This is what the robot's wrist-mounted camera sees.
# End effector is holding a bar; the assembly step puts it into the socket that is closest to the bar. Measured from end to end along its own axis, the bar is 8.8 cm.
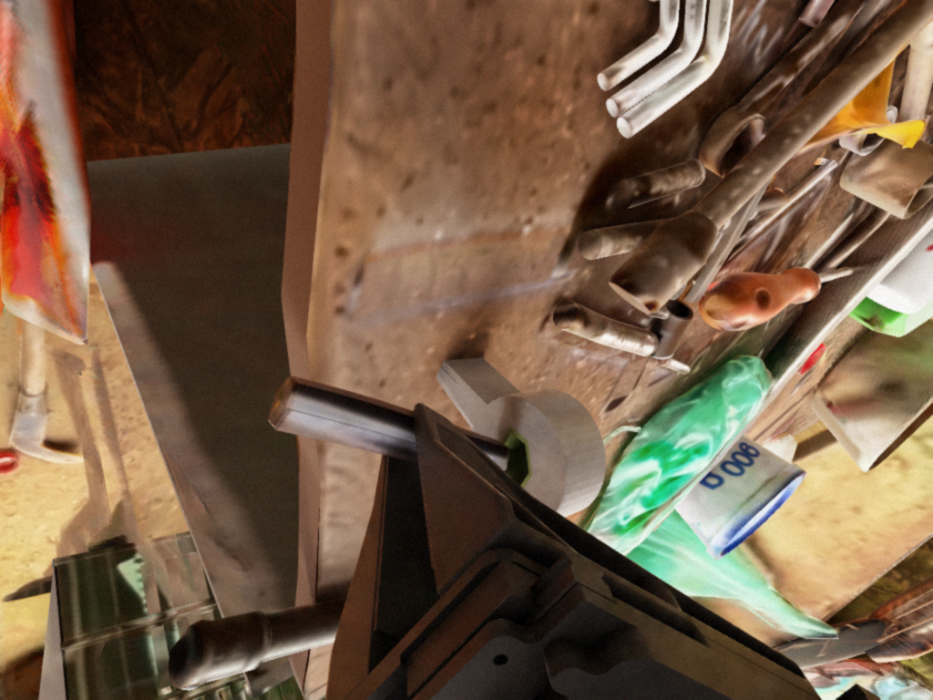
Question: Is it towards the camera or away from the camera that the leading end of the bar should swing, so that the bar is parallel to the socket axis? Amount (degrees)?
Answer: Towards, 10 degrees
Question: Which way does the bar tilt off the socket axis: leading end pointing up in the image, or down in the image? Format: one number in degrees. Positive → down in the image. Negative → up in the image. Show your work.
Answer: Leading end at (499,462)
50 mm back along its center line: (393,432)
If it were straight, that would be at (382,493)
The difference has a component of 54.8 px up in the image
At about 3.35 px/mm, that's 54.8 / 3.35 = 16.4 mm
Its tail end leans asin(16.4 / 50) = 19° that way, so its leading end points down in the image
Answer: +19
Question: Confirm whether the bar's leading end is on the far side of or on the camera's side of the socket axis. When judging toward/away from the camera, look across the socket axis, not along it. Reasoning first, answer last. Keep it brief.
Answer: Leading end at (499,462), socket at (514,461)
Gap along the axis ≈ 2.5 mm
Pushed straight in, it lands at (504,460)
Its miss has a component of 9.4 px away from the camera
Scale that way ≈ 1.93 px/mm
Offset = 9.4 / 1.93 = 4.9 mm
Answer: Far side
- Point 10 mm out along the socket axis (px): (494,467)
